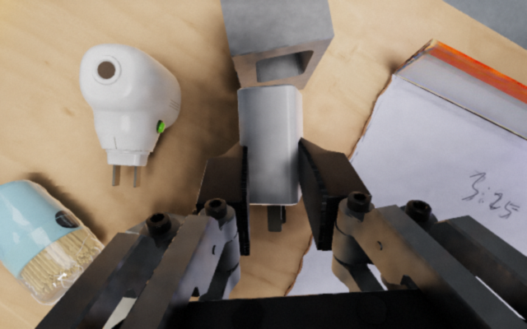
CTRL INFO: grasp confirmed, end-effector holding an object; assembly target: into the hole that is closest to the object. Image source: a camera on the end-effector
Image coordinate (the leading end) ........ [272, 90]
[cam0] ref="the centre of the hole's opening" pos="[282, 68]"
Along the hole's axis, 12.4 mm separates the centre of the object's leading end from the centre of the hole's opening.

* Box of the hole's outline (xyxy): [255, 48, 315, 83]
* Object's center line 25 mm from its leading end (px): [274, 147]
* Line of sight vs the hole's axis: 74°
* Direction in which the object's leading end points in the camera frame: [-0.04, -0.99, -0.11]
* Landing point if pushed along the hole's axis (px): [267, 63]

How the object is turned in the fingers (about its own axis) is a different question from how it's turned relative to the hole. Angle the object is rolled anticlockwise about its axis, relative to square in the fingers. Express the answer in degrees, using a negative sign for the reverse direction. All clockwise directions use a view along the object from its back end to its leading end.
15

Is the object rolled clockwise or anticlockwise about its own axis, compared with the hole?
Anticlockwise

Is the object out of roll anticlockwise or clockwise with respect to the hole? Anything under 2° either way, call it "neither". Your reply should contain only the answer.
Anticlockwise

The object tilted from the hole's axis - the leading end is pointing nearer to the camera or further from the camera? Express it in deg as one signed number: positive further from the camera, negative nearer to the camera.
-4

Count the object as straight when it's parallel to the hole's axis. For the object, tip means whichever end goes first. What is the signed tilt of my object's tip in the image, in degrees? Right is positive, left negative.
9°

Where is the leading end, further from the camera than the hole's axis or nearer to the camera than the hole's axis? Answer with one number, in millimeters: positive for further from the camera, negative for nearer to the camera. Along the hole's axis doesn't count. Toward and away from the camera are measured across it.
-13.0

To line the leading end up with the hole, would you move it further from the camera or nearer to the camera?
Further
